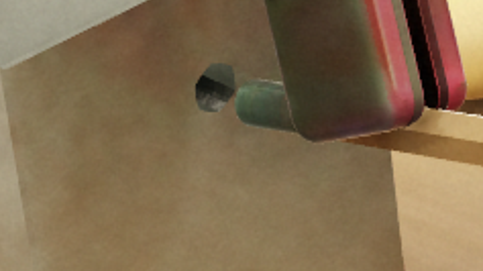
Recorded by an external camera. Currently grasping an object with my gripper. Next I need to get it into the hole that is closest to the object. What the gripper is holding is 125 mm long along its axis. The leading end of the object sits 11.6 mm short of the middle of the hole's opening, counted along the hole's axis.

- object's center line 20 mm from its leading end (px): (344, 117)
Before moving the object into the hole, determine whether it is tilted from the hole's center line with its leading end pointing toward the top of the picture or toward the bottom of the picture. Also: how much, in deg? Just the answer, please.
10 degrees down
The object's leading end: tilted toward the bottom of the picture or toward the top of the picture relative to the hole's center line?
down
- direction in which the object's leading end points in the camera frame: [-0.65, -0.14, 0.75]
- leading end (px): (249, 101)
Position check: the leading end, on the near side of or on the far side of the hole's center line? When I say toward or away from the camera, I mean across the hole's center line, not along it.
near side
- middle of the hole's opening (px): (215, 87)
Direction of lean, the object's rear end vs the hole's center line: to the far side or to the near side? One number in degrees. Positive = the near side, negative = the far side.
4
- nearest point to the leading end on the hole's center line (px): (267, 111)
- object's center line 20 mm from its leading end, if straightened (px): (343, 143)
